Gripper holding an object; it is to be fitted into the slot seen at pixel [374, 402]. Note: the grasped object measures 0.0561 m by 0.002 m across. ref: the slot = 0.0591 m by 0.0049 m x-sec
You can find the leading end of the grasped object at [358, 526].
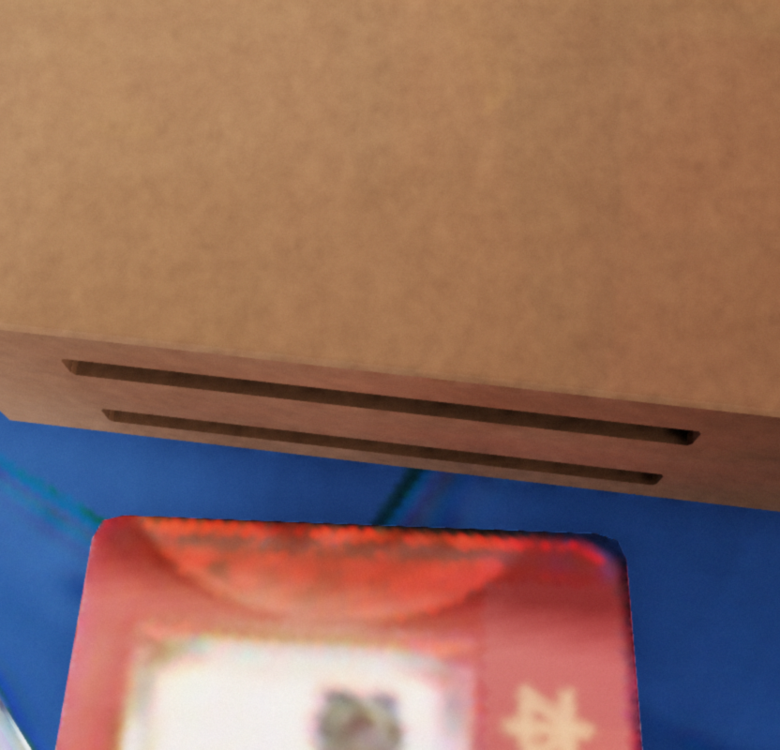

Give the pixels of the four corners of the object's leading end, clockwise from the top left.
[103, 512], [617, 532], [614, 541], [106, 521]
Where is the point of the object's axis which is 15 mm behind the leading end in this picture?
[351, 662]
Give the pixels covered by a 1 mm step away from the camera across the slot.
3.0
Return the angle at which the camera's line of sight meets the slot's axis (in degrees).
74
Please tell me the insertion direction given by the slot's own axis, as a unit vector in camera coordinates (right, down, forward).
[0.13, -0.95, 0.30]
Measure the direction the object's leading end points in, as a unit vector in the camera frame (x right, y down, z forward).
[0.05, -0.83, 0.55]
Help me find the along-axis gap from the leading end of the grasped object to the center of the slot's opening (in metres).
0.008
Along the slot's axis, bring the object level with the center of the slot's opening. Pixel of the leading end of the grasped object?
[367, 453]
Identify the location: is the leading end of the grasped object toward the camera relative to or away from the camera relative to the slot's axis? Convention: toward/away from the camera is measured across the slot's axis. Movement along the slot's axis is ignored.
away
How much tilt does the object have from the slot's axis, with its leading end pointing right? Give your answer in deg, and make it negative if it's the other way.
-4
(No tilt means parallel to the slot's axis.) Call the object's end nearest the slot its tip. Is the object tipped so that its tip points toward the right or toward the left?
Its tip points toward the left.
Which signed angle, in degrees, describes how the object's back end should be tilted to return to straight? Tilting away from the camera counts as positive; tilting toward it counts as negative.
+16°
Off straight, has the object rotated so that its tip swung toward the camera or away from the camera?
Away from the camera
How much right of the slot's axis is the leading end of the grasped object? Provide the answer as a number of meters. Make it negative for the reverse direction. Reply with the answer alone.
0.000
